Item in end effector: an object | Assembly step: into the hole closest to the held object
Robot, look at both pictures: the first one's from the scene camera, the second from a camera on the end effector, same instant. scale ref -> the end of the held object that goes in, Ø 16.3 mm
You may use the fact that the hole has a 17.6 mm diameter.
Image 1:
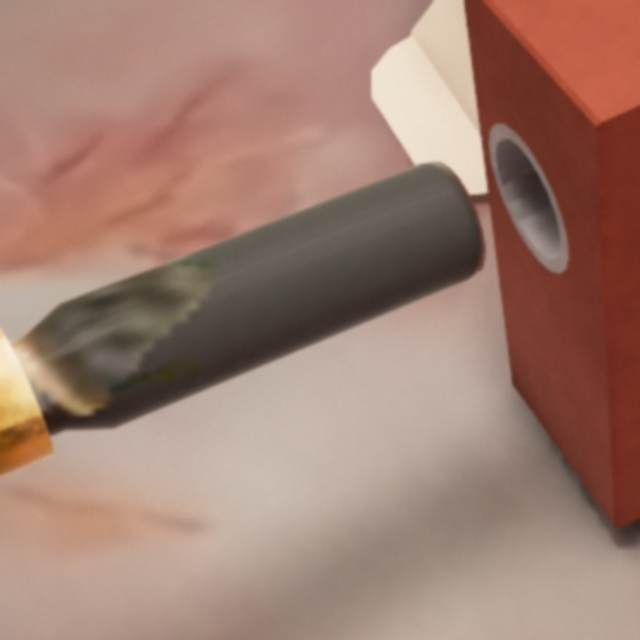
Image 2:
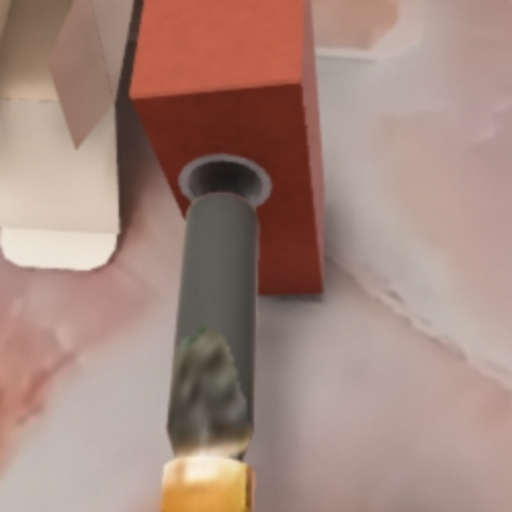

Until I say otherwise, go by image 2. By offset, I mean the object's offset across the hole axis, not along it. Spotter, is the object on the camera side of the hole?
Yes
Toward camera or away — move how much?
4 mm away from the camera.
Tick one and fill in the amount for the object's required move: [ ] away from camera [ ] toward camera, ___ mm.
Away from camera, 4 mm
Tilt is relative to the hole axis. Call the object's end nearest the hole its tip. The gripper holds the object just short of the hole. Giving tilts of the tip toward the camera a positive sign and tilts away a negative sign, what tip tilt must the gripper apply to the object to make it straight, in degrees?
+6.9°
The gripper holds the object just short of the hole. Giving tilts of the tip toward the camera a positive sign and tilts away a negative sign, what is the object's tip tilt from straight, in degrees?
-6.9°
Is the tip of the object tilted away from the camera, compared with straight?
Yes
